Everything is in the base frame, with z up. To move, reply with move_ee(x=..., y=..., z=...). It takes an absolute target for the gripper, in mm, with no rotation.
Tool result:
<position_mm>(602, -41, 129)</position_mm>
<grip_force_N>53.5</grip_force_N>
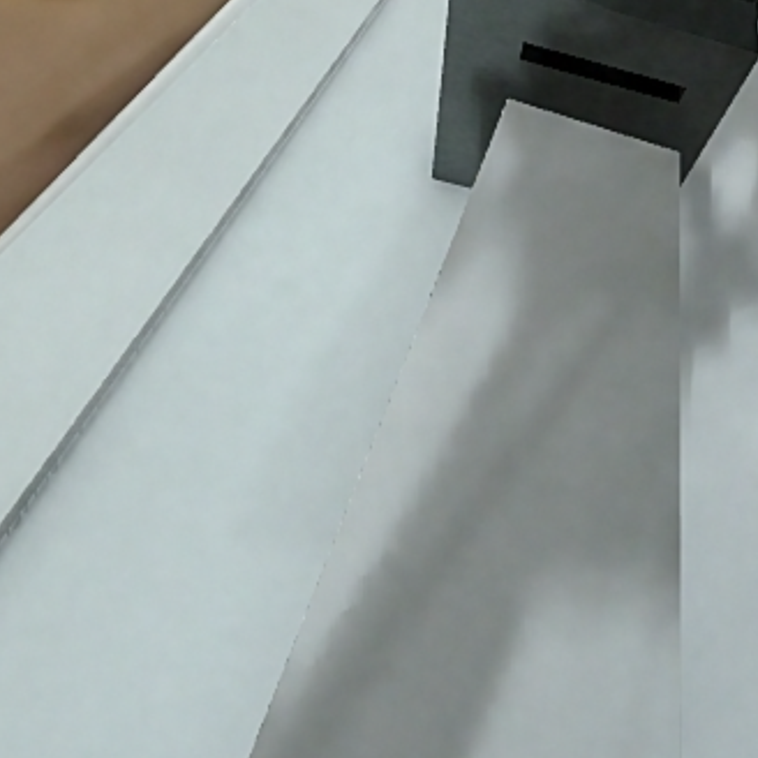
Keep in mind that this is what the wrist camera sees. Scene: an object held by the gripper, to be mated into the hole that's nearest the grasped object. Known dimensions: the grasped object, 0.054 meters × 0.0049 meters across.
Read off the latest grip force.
53.5 N

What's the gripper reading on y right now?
-41 mm

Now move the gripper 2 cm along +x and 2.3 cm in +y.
move_ee(x=622, y=-18, z=129)
